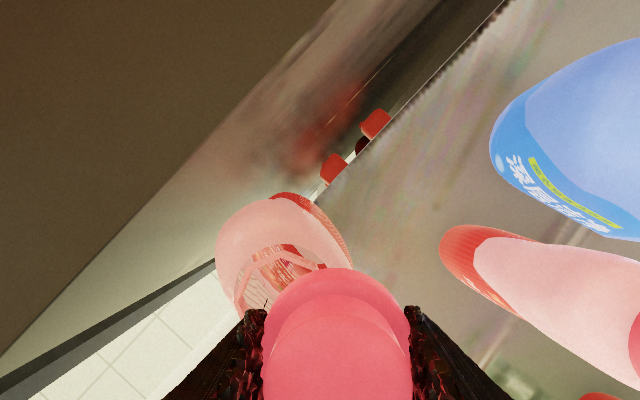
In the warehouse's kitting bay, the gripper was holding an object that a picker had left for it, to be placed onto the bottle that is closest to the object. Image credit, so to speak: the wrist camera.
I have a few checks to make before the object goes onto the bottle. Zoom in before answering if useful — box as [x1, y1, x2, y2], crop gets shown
[220, 60, 560, 400]
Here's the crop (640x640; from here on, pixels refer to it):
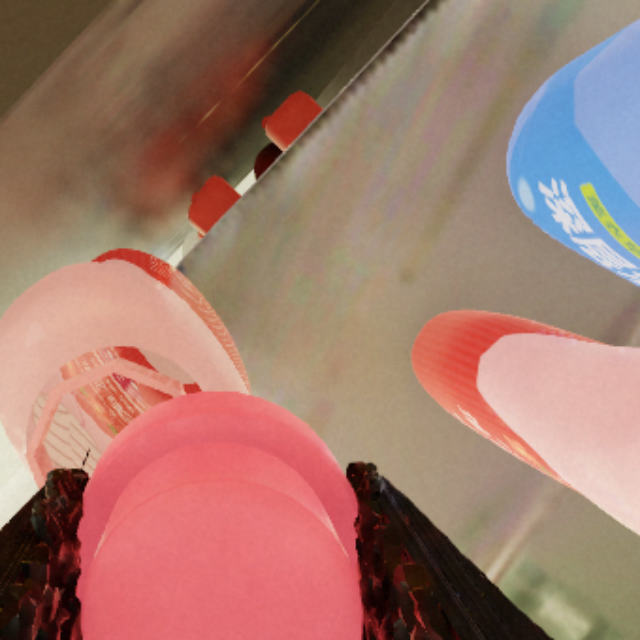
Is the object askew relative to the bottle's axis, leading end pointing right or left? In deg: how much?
1 degree right
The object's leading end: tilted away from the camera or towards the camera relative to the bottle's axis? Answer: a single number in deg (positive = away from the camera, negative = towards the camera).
1
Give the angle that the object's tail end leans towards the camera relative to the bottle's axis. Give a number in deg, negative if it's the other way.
1
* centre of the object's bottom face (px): (217, 527)
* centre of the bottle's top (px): (115, 454)
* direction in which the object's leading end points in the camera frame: [0.03, 0.01, 1.00]
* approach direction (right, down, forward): [0.01, -0.01, 1.00]
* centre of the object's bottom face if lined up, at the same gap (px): (94, 506)
